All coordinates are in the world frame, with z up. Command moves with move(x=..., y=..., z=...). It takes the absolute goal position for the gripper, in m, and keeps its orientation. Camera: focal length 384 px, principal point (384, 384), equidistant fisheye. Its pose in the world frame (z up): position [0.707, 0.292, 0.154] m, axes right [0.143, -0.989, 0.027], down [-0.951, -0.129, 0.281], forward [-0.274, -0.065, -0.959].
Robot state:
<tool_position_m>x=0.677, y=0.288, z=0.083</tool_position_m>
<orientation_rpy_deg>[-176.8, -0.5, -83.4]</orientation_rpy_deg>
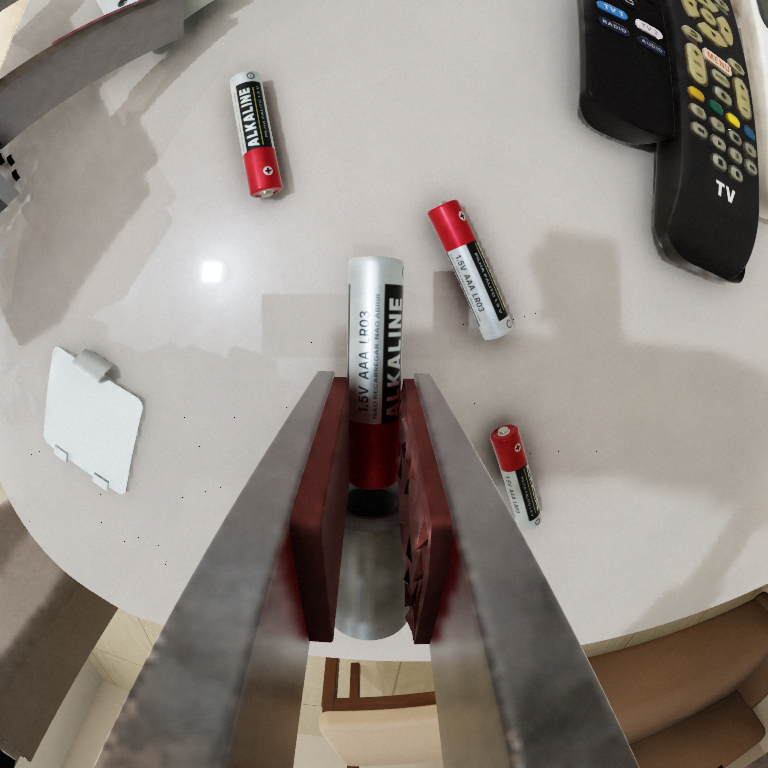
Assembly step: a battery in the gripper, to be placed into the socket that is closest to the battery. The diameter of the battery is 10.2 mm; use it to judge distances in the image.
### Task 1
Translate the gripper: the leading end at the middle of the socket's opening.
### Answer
move(x=0.674, y=0.288, z=0.085)
